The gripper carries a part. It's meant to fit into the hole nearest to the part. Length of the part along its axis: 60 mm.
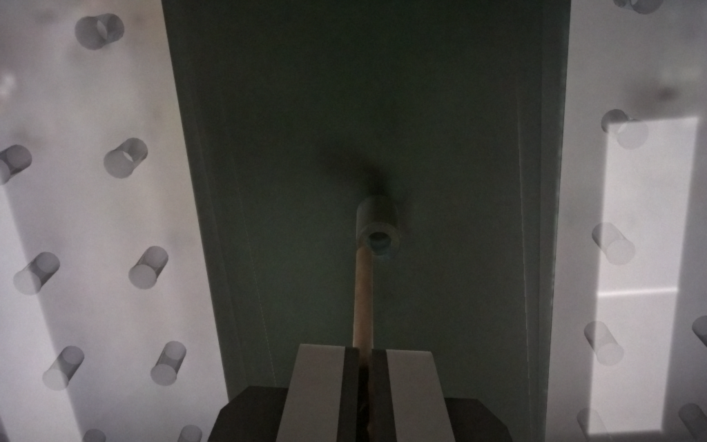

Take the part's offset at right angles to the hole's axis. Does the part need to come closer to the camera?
No.

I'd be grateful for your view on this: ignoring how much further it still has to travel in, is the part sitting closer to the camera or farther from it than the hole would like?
closer

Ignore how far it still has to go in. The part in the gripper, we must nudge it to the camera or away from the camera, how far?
Away from the camera, 4 mm.

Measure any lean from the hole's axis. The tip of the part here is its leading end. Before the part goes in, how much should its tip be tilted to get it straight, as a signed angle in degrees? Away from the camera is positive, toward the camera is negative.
+5°

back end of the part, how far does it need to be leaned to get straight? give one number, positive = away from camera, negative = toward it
-5°

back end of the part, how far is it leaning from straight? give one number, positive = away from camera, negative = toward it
+5°

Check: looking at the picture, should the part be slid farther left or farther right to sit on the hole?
Farther right

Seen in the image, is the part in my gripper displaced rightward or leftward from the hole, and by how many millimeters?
Leftward, 2 mm
